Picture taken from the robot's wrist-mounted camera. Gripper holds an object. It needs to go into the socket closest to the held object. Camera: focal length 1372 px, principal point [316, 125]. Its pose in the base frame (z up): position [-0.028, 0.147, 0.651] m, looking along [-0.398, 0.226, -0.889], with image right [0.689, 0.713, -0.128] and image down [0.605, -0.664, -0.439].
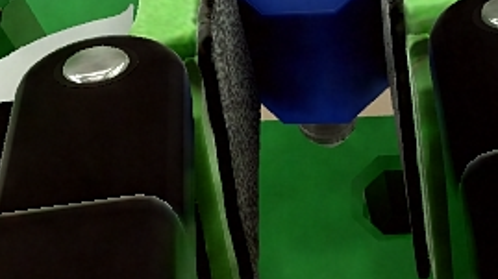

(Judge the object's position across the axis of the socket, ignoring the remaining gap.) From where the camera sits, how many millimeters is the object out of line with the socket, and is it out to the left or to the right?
6.3 mm, to the left
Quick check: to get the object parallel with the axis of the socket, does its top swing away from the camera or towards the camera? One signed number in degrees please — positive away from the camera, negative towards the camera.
-1.1
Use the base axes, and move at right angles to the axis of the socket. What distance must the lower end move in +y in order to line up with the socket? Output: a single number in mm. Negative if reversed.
4.9
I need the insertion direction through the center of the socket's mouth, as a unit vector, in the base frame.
[0.00, 0.00, -1.00]
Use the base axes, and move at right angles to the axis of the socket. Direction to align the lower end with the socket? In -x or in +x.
+x
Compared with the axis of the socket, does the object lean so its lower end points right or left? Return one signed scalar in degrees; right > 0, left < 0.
-3.1
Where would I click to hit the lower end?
[329, 133]
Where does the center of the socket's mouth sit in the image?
[397, 197]
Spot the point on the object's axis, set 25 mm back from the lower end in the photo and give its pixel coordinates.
[312, 18]
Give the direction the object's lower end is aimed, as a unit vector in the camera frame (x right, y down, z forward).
[0.08, 0.47, 0.88]
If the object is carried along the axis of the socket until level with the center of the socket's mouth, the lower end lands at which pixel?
[348, 203]
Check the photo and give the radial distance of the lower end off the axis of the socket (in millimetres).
6.3 mm
